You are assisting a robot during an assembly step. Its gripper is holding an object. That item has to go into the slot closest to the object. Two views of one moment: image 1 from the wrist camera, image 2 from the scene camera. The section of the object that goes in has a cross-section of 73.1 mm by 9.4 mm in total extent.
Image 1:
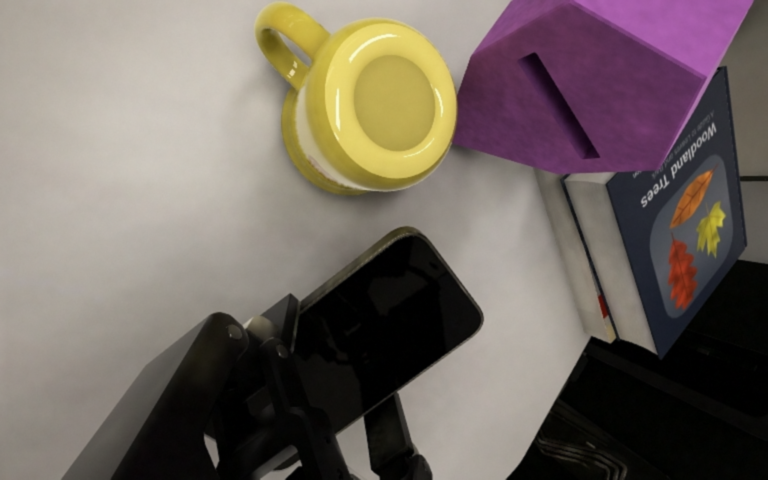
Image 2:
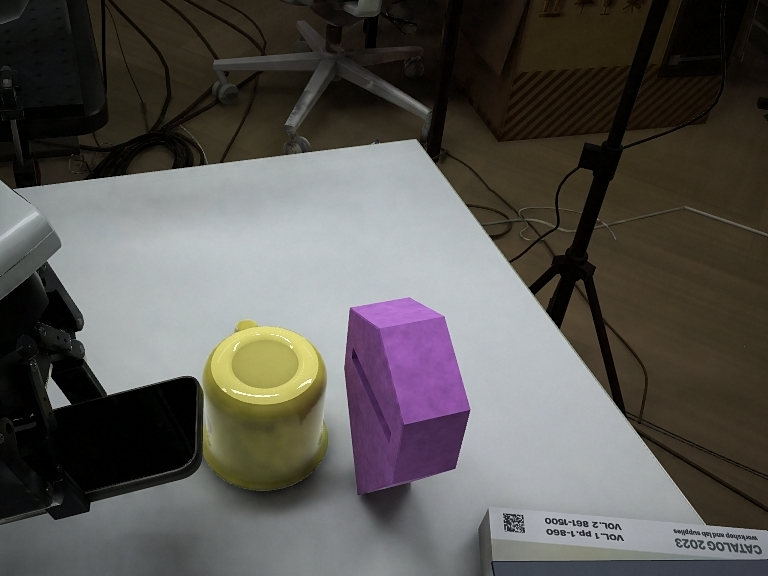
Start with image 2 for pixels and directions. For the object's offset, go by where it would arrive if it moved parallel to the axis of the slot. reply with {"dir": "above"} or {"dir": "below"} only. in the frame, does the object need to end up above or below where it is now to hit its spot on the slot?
{"dir": "below"}
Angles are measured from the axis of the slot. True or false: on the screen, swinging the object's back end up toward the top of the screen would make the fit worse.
False
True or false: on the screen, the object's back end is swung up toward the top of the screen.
False
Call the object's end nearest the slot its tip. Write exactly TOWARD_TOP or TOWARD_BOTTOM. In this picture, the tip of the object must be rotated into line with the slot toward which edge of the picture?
TOWARD_BOTTOM
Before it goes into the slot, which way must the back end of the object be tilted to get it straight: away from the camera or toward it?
The back end must be tilted 20° toward the camera.
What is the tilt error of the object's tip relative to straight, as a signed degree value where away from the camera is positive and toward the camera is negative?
-20°
